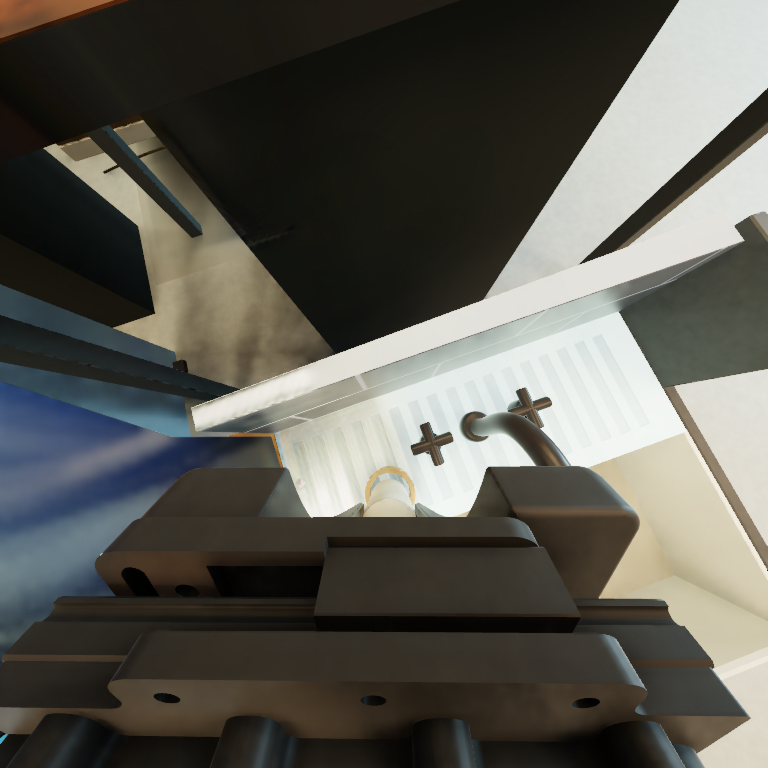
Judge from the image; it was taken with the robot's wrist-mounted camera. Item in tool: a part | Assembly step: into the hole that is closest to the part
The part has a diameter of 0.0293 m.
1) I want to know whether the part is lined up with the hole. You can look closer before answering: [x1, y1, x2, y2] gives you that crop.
[350, 460, 450, 560]
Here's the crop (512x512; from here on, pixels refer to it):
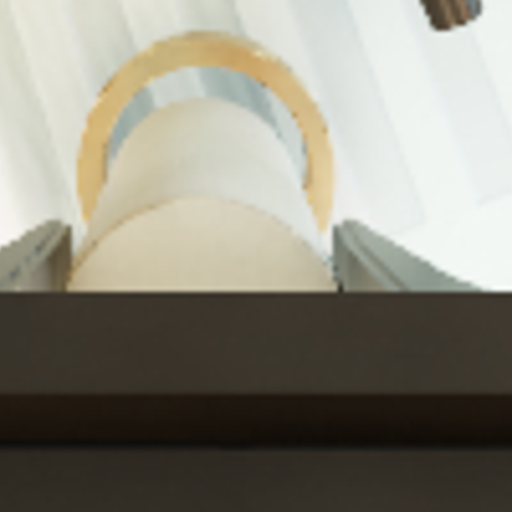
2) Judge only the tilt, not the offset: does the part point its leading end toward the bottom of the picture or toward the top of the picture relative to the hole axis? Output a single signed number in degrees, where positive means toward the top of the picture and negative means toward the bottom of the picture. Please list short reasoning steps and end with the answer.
Leading end at x=202, y=197
50 mm back along its center line: x=202, y=271
If it were straight, that would be at x=196, y=292
The difference has a component of 20.4 px toward the top of the picture
At about 9.04 px/mm, that's 20.4 / 9.04 = 2.3 mm
Its tail end leans asin(2.3 / 50) = 3° that way, so its leading end points toward the bottom of the picture
Answer: -3
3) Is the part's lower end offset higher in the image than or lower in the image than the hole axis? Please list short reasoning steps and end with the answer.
Leading end at x=202, y=197, hole at x=205, y=175
Gap along the axis ≈ 1.4 mm
Pushed straight in, it lands at x=203, y=195
Its miss has a component of 19.7 px toward the bottom of the picture
Scale that way ≈ 6.83 px/mm
Offset = 19.7 / 6.83 = 2.9 mm
Answer: lower
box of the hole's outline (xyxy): [102, 66, 310, 286]
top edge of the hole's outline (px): x=205, y=65
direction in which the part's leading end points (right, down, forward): [0.02, 0.24, 0.97]
